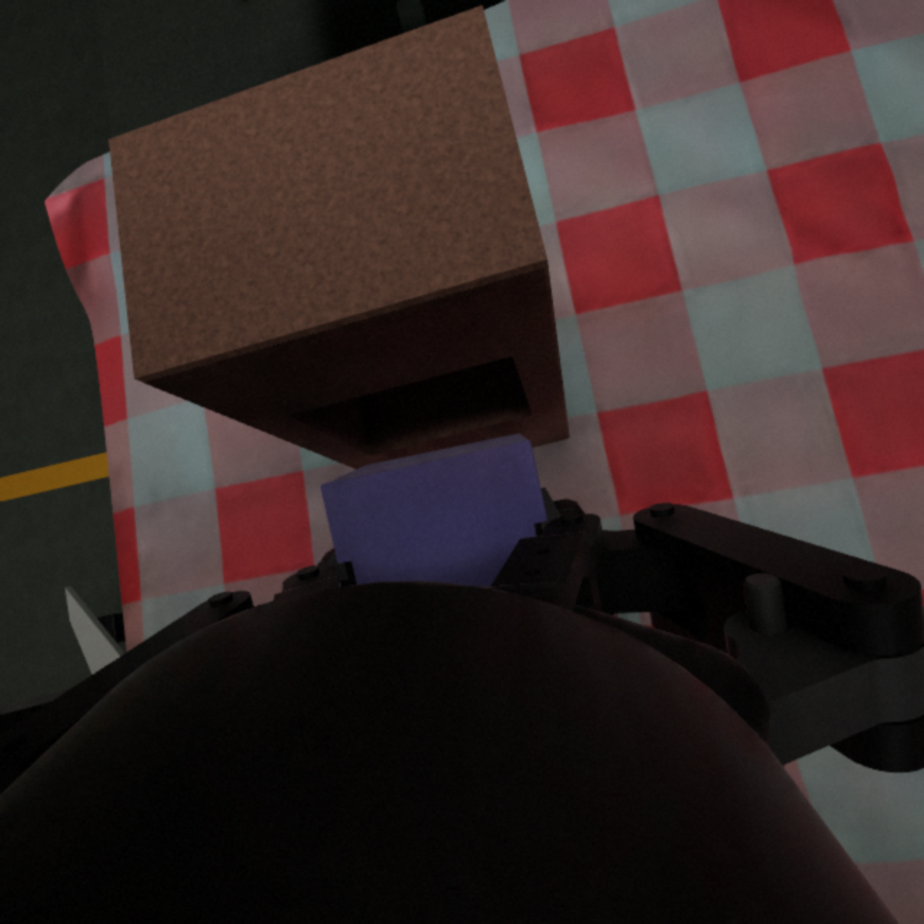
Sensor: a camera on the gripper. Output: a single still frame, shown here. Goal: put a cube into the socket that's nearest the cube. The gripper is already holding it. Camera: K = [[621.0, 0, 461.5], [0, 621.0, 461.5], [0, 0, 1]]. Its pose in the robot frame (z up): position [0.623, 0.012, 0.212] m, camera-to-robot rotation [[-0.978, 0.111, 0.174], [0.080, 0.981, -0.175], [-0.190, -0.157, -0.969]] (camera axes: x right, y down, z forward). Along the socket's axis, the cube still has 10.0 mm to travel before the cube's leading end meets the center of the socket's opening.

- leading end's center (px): [434, 453]
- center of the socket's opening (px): [427, 415]
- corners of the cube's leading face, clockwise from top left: [318, 482], [365, 465], [520, 432], [530, 438]
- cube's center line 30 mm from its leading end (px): [457, 559]
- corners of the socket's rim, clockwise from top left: [288, 415], [512, 355], [533, 414], [370, 455]
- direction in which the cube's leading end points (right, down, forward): [-0.21, -0.98, -0.06]
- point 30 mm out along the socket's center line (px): [449, 523]
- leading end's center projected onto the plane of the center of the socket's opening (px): [427, 419]
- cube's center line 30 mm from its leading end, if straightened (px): [456, 562]
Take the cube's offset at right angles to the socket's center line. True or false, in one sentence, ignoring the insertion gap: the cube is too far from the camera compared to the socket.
True, it is too far from the camera.
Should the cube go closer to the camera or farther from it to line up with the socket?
Closer
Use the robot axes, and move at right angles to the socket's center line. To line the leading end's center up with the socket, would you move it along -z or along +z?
+z
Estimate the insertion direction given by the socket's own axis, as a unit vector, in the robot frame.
[0.13, -0.99, 0.00]
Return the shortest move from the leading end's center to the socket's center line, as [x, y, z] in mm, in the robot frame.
[-1.2, -0.2, 3.9]
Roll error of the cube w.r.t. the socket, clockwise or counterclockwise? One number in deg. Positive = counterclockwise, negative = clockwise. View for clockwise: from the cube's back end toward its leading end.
-5
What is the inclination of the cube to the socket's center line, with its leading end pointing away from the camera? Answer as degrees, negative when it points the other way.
-15
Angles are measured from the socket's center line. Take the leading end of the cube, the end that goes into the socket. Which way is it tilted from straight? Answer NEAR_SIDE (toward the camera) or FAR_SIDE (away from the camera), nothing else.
NEAR_SIDE
